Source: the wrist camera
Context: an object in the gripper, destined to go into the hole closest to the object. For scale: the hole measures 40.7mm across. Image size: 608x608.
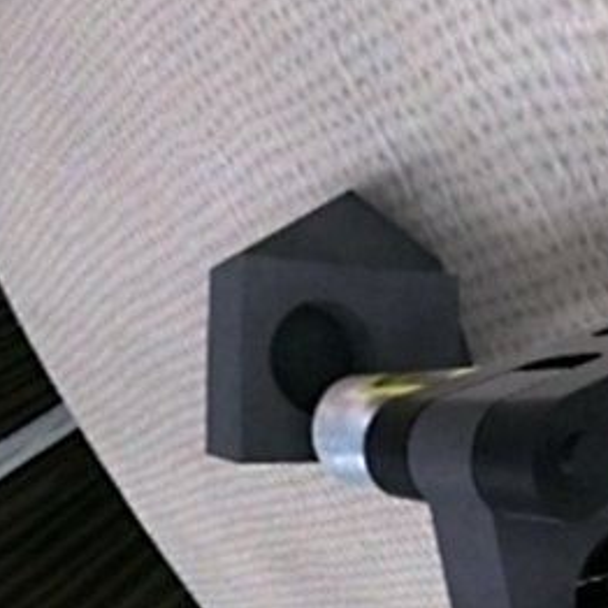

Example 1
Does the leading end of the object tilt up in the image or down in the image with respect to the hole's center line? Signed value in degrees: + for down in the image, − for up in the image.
0

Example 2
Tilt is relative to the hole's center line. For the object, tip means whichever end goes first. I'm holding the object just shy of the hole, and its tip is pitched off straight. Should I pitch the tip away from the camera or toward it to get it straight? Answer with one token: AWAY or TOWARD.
AWAY

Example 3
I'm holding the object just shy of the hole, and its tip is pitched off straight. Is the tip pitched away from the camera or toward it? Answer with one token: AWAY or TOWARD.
TOWARD

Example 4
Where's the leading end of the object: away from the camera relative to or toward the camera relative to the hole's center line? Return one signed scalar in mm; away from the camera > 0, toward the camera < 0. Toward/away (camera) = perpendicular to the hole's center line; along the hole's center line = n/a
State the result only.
+9.5
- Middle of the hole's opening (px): [324, 357]
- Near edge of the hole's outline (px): [268, 355]
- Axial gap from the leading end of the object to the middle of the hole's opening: 4.7 mm
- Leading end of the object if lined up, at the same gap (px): [330, 357]
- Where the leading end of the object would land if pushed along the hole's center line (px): [350, 429]
